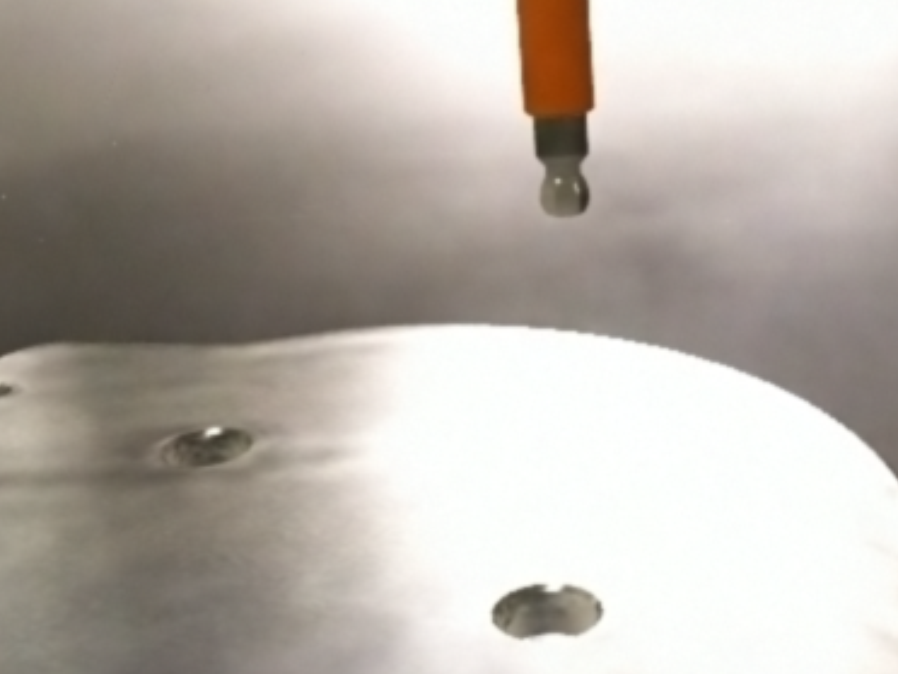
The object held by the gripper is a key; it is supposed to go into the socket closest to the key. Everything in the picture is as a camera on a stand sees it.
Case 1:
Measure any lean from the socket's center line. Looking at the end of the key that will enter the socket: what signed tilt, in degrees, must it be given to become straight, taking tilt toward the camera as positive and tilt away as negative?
-5°
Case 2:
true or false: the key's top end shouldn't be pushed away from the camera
true
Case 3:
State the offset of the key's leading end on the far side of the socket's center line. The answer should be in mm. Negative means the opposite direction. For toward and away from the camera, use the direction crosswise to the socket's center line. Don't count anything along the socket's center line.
5.8
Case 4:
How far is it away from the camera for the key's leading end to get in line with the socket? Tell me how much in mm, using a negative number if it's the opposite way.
-5.8
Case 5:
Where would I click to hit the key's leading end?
(565, 213)
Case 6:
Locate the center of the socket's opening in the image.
(547, 611)
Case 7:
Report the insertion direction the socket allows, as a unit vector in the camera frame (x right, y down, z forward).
[0.04, 0.93, 0.36]
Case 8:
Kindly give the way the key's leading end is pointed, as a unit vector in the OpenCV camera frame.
[0.06, 0.96, 0.28]
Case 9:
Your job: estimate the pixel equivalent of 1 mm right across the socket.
8.6
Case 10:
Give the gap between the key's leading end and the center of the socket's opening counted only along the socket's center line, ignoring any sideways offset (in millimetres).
46.3 mm
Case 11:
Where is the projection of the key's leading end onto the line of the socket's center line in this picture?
(526, 231)
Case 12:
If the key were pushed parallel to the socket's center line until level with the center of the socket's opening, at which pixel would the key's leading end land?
(582, 585)
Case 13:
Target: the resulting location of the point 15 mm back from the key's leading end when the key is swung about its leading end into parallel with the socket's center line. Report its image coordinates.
(559, 78)
